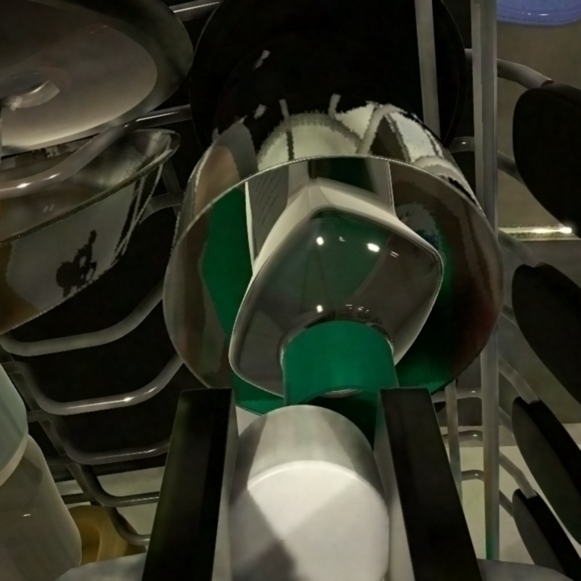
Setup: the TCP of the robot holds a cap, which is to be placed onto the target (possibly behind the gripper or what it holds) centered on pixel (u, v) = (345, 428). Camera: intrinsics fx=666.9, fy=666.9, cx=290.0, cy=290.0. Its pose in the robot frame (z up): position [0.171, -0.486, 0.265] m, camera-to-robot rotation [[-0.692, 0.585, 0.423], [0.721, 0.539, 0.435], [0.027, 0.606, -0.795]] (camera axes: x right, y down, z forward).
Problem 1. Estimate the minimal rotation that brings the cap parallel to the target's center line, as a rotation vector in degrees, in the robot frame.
[-17, 17, 0]
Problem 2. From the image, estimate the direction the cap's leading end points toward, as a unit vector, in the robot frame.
[0.30, 0.28, -0.91]
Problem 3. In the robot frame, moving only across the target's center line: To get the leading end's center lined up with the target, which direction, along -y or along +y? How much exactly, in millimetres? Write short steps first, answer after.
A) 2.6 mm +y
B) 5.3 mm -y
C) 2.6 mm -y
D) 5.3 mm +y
Move right ≈ 7.7 mm, along [-0.75, 0.66, 0.00]
Move to the far side ≈ 0.3 mm, along [0.66, 0.75, 0.00]
y: 7.7 × 0.66 + 0.3 × 0.75 = 5.3 mm
So: D
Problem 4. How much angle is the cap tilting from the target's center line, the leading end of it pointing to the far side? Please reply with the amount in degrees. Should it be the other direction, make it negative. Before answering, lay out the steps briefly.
If it were straight, the cap would be seen about 53° from end-on
It's seen about 29° from end-on
Its back end leans 53 - 29 = 24° to the near side, so its leading end points to the far side
So: 24
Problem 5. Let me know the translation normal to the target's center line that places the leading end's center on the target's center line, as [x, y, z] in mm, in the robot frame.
[-5.6, 5.3, 0.0]
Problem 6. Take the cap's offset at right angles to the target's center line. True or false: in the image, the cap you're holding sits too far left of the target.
True
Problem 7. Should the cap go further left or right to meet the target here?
right
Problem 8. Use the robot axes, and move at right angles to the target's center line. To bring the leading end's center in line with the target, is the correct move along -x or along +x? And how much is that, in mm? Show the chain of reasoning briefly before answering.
Move right ≈ 7.7 mm, along [-0.75, 0.66, 0.00]
Move to the far side ≈ 0.3 mm, along [0.66, 0.75, 0.00]
x: 7.7 × -0.75 + 0.3 × 0.66 = -5.6 mm
So: -x, 5.6 mm
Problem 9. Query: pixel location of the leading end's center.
(301, 474)
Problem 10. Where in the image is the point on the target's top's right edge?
(407, 424)
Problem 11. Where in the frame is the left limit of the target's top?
(284, 433)
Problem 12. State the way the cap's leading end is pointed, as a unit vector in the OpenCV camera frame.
[-0.03, -0.23, 0.97]
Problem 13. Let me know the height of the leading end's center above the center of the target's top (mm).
8.7 mm
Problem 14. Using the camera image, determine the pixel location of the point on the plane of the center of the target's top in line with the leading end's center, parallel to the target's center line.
(299, 431)
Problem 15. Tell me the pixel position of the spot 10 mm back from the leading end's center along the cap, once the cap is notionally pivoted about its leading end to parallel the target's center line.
(304, 532)
